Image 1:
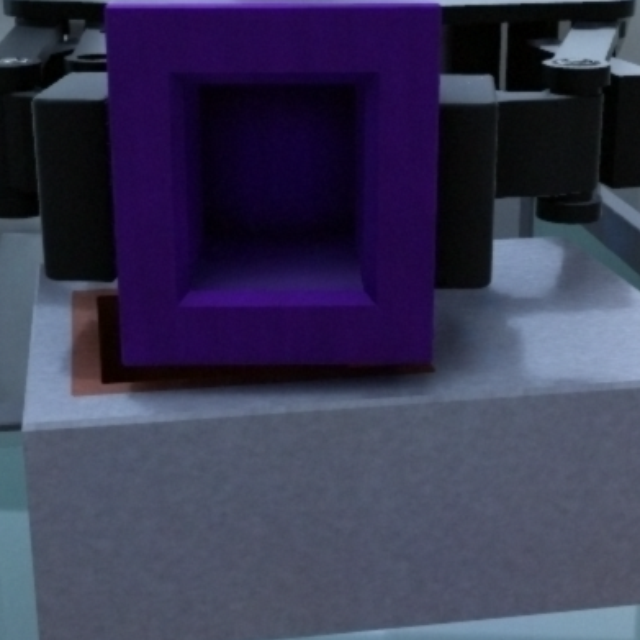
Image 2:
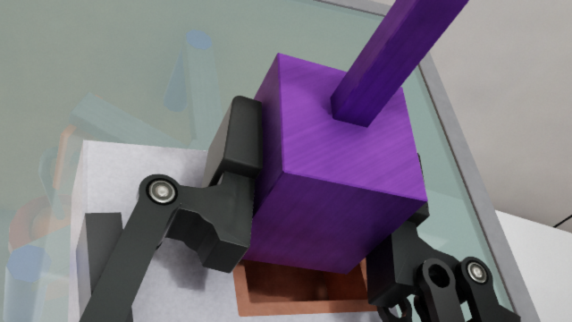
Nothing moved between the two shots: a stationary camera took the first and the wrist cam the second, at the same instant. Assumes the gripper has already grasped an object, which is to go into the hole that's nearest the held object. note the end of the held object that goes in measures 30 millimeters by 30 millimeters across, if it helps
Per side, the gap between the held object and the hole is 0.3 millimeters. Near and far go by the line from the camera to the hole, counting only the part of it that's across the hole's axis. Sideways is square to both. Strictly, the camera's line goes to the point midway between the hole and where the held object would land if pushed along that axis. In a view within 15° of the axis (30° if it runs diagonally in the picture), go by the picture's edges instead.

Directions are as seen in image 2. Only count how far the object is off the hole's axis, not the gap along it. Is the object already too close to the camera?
No
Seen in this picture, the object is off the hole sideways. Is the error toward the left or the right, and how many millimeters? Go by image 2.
Toward the left, 7.4 mm
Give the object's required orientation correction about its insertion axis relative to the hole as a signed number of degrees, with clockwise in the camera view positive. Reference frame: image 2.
-9°
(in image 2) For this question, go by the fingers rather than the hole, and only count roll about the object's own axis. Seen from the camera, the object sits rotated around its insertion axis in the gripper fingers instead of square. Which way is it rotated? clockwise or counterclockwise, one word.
counterclockwise
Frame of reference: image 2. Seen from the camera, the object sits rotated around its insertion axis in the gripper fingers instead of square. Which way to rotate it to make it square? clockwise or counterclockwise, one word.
clockwise
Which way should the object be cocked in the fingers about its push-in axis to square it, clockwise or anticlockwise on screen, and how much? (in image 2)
clockwise, 5°
